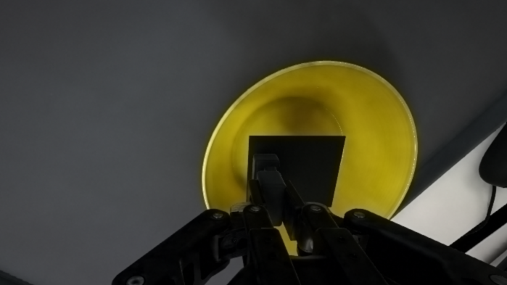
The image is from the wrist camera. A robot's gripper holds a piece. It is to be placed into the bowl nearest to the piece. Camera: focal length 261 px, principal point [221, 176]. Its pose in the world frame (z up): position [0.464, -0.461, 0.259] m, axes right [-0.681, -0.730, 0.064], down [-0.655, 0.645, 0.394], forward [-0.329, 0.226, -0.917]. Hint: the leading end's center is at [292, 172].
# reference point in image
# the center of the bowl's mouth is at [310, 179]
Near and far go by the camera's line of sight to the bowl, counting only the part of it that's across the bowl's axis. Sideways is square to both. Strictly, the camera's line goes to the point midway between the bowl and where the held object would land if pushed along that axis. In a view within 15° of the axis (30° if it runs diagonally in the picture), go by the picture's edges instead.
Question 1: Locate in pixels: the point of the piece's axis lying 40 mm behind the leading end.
[306, 197]

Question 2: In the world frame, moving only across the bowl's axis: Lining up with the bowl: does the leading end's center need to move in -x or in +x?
-x

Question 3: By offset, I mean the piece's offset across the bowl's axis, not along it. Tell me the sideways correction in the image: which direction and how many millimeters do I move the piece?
Right, 7 mm

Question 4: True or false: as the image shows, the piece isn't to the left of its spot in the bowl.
False

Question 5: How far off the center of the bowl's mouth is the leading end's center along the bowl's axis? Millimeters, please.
4 mm

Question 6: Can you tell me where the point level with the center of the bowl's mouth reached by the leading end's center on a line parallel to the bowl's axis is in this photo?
[290, 171]

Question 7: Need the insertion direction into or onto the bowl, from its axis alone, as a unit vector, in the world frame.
[0.00, 0.00, -1.00]

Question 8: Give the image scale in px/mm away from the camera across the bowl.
1.1

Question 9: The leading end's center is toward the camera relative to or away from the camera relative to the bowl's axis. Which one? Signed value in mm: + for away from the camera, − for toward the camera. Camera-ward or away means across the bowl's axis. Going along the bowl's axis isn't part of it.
-18

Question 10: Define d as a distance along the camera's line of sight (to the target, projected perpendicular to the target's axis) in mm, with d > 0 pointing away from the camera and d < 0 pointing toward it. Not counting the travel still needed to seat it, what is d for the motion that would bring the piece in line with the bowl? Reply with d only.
18

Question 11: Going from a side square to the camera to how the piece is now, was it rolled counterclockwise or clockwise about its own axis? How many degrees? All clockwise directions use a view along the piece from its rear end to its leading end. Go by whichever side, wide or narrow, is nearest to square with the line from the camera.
clockwise, 33°

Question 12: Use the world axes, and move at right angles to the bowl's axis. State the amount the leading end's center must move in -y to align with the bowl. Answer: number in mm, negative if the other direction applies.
7

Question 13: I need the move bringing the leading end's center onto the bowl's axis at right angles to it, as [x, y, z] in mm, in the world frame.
[-17.7, -7.5, 0.0]
